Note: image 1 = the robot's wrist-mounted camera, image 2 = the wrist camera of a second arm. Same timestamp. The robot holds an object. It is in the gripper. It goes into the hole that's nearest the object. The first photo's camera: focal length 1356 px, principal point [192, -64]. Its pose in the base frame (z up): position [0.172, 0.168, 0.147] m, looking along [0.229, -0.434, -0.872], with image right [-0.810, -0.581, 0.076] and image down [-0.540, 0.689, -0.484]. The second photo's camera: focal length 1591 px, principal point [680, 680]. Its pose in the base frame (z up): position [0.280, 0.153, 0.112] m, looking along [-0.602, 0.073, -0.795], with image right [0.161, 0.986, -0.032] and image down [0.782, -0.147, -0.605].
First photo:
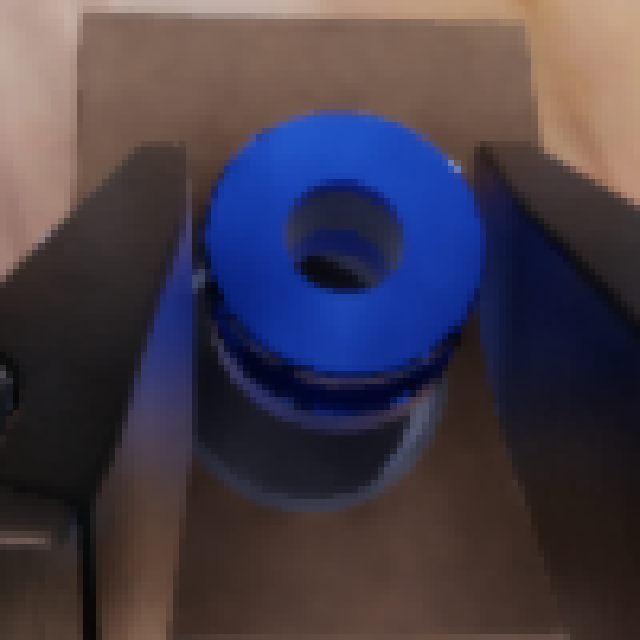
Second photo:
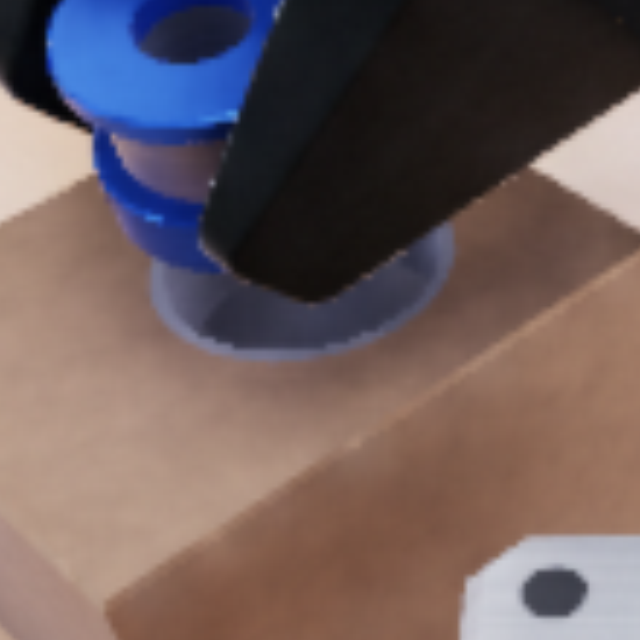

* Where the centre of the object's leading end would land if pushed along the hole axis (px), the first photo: [317, 327]
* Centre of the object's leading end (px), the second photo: [245, 178]
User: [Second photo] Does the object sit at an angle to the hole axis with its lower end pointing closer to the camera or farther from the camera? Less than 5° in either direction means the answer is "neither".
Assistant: Farther
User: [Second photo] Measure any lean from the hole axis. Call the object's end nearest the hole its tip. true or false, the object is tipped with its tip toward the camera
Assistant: false
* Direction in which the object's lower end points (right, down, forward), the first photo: [0.03, 0.57, 0.82]
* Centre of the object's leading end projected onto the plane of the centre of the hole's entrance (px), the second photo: [270, 265]
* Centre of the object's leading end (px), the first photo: [333, 303]
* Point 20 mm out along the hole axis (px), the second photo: [240, 27]
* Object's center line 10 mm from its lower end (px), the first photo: [340, 256]
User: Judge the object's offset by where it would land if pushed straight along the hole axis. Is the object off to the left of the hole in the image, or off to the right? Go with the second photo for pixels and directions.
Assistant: It's off to the left.
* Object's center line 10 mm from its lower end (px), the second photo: [208, 70]
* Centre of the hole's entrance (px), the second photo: [302, 258]
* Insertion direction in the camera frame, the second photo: [0.03, 0.61, 0.80]
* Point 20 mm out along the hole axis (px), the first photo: [345, 294]
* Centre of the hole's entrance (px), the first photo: [303, 354]
